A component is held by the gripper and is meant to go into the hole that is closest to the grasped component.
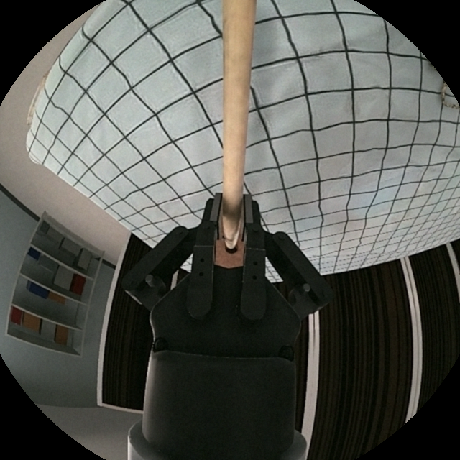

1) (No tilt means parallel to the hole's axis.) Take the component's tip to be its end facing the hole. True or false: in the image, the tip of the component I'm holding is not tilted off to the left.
False

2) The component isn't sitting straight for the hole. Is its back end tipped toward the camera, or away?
Away

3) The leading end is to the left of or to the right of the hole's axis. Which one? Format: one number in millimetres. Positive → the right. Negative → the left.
-0.7
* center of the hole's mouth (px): (231, 247)
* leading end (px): (230, 244)
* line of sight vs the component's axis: 32°

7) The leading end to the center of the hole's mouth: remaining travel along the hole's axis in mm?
Unclear at this size: probably 2 to 26 mm. A closer look would settle it.
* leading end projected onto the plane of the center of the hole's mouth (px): (231, 249)
